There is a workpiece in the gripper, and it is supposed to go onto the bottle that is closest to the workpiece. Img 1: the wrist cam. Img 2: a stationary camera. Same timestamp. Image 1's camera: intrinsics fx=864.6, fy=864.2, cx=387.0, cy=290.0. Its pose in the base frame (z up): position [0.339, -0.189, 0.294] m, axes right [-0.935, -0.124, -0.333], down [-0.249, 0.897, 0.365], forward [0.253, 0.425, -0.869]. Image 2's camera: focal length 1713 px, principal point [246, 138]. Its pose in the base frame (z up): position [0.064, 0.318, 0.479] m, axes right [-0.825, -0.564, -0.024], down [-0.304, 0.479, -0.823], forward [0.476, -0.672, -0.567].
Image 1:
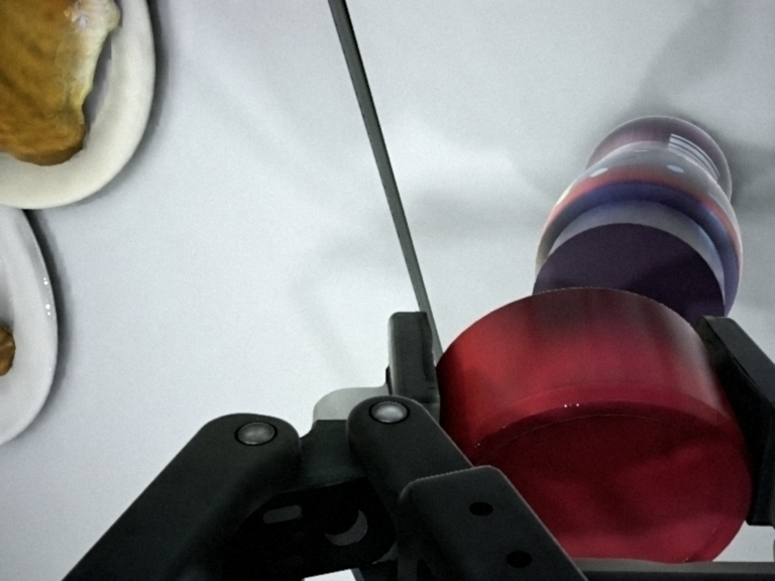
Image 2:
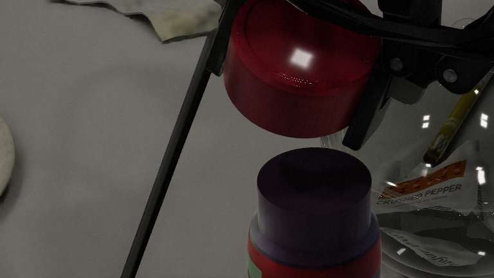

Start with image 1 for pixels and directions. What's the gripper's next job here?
Tilt the workpiece's tail end 19° left and 10° closer to the camera, pivoting on its leading end. Shift the workpiece 6.2 mm right and 1.9 mm closer to the camera. Then guide it straight on.
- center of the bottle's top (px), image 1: [623, 312]
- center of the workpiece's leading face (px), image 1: [566, 399]
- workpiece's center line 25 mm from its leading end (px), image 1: [587, 504]
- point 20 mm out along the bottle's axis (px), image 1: [614, 350]
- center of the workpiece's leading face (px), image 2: [296, 81]
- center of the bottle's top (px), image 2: [314, 179]
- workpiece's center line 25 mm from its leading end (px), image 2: [308, 36]
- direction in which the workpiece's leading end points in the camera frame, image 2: [-0.14, 0.59, 0.80]
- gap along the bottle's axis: 41.5 mm
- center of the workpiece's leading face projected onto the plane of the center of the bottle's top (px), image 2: [297, 176]
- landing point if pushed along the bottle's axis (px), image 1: [594, 312]
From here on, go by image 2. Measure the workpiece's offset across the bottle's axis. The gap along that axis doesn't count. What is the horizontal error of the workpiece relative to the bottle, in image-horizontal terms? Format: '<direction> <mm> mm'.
left 6.2 mm
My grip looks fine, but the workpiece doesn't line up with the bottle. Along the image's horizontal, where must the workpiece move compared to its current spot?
To the right of it.
